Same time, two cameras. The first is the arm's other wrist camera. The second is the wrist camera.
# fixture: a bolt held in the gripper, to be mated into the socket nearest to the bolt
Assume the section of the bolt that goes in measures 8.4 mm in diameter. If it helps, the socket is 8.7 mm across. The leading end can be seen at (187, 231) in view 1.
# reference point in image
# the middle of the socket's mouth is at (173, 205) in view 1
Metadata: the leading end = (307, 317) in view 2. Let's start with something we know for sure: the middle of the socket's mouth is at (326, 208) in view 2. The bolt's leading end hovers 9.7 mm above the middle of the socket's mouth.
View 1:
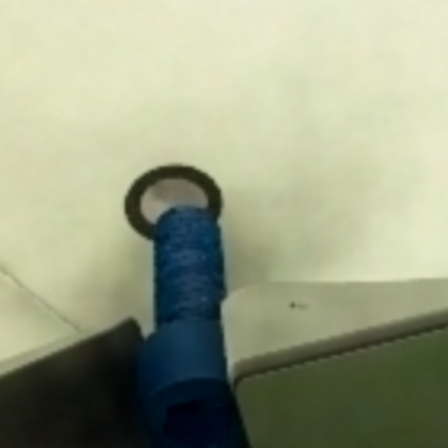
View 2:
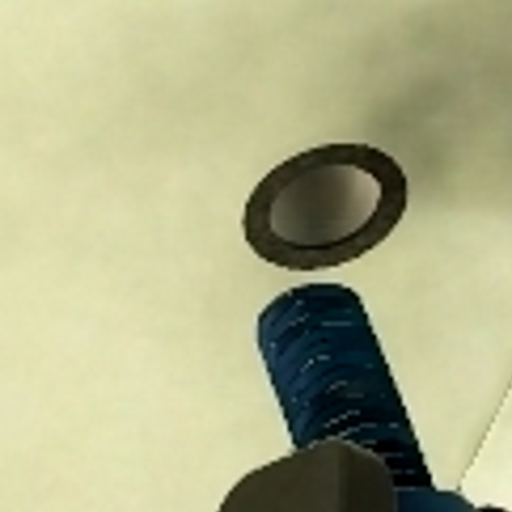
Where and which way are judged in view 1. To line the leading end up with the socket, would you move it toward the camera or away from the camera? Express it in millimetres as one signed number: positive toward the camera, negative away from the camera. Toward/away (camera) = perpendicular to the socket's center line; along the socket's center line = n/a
-3.8
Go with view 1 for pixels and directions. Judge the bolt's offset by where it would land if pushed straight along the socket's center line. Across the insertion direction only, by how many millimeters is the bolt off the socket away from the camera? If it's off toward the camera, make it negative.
-3.8 mm
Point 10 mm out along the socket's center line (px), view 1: (177, 258)
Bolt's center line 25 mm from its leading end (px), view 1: (199, 394)
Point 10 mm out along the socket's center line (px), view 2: (361, 302)
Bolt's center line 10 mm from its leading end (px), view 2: (345, 422)
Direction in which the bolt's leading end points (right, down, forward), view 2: [-0.27, -0.62, 0.73]
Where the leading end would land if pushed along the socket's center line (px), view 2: (276, 226)
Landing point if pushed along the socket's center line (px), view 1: (182, 181)
